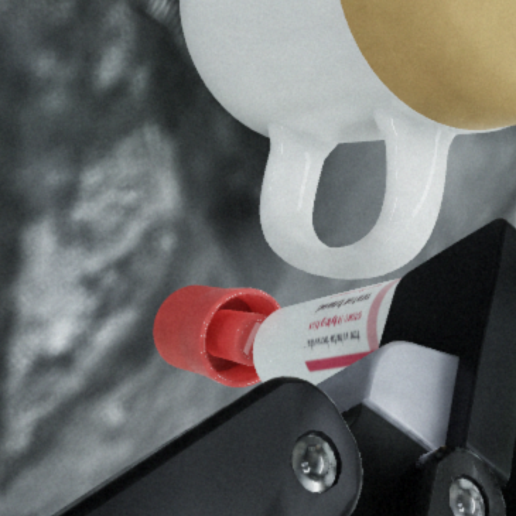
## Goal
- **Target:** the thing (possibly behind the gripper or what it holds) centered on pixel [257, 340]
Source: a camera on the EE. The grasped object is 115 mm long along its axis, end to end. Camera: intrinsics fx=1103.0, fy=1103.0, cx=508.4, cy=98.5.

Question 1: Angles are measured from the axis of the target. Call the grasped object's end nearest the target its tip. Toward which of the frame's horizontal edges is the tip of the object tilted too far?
Toward the bottom edge

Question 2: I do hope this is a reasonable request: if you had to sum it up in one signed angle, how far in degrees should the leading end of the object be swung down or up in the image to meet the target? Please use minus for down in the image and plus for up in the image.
+10°

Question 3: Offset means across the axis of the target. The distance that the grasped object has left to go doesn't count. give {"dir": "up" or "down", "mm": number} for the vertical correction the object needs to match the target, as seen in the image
{"dir": "up", "mm": 0.8}

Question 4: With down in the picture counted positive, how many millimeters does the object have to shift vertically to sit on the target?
-0.8 mm

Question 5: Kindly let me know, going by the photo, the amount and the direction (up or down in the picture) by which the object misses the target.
Down, 0.8 mm

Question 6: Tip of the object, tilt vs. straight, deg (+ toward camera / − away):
-5°

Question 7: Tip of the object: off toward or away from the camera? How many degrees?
Away, 5°

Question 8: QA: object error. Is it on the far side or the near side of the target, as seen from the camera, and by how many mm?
Far side, 5.5 mm

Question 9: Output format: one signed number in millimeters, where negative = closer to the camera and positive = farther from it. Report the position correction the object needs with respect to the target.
-5.5

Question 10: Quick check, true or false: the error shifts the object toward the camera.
False
